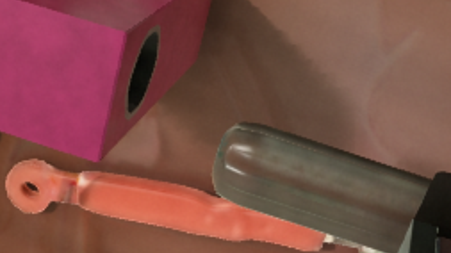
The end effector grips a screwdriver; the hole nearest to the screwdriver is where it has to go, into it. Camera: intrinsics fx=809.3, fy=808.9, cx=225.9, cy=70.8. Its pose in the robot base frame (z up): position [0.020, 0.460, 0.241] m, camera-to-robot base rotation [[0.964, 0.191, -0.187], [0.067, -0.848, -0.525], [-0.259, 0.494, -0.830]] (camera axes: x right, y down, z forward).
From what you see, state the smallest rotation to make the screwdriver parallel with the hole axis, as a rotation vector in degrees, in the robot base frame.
[0, 1, 0]
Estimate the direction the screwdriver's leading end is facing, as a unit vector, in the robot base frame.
[-0.99, 0.11, -0.02]
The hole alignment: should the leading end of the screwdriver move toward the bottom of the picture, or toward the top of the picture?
Up
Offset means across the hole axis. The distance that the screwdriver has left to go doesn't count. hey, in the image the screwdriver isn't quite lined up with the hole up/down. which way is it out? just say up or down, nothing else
down
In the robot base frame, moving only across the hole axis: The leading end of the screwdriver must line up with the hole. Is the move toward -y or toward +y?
+y
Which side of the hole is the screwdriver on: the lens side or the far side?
the lens side
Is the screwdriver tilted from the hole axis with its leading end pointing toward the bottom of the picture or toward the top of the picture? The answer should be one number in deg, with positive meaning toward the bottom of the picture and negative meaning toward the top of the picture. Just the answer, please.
0
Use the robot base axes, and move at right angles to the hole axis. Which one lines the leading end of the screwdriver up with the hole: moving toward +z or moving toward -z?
-z
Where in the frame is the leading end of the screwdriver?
(218, 154)
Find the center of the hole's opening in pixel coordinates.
(143, 72)
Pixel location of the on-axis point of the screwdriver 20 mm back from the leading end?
(297, 179)
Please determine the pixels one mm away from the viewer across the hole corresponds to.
0.9
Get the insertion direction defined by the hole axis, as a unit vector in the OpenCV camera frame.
[-0.95, -0.29, 0.12]
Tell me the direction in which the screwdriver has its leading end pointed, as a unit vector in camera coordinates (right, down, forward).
[-0.95, -0.29, 0.14]
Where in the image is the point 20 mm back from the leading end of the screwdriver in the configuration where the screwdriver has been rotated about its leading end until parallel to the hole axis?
(297, 179)
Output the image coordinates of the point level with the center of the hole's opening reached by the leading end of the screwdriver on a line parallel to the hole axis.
(121, 123)
